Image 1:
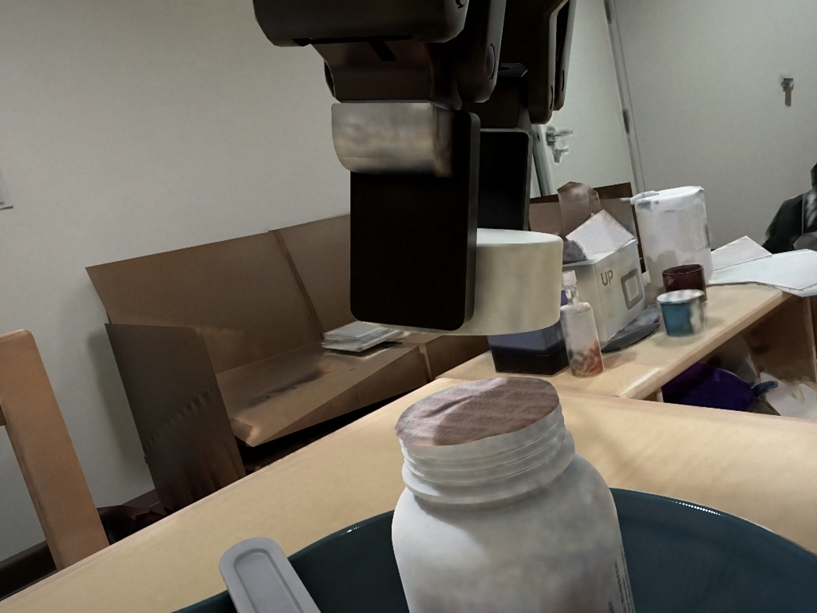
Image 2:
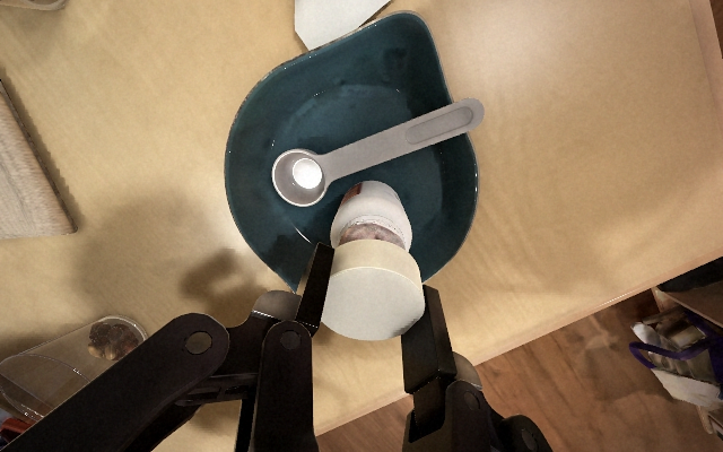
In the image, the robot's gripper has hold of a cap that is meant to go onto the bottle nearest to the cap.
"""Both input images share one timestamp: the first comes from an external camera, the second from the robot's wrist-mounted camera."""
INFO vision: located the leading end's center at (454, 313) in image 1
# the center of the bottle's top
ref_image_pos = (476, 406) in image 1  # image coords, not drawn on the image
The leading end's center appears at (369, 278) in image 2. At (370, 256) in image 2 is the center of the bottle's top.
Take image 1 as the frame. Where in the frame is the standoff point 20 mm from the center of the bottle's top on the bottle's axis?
(457, 319)

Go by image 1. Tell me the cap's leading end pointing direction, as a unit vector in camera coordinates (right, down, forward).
[-0.02, 0.98, 0.18]

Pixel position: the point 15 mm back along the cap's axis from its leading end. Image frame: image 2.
(368, 305)

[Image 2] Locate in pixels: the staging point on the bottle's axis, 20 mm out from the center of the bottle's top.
(369, 277)

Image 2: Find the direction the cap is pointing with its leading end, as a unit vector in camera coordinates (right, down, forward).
[0.05, -0.56, 0.83]

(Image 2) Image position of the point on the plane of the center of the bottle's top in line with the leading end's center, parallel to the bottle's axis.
(369, 256)

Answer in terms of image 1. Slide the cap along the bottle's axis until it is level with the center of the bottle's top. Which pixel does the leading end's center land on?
(475, 407)

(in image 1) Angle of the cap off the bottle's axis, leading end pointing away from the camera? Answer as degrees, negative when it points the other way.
-1.1

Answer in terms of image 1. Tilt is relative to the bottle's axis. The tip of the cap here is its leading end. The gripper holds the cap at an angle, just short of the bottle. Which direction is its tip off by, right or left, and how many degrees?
Left, 13.9 degrees

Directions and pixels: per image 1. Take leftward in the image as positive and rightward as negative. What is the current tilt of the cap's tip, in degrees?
13.9°
